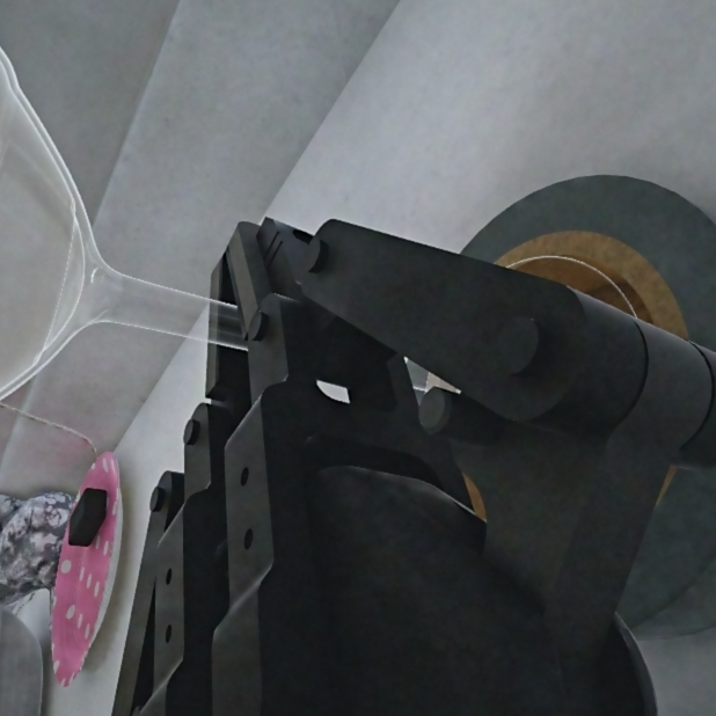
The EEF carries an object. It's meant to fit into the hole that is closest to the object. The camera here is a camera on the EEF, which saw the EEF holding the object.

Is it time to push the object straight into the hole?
Yes. It's lined up and straight, so push it straight in.
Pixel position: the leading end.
(521, 396)
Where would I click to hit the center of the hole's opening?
(529, 397)
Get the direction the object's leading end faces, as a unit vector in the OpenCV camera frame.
[0.82, 0.19, 0.54]
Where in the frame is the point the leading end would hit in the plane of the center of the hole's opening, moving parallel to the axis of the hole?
(530, 398)
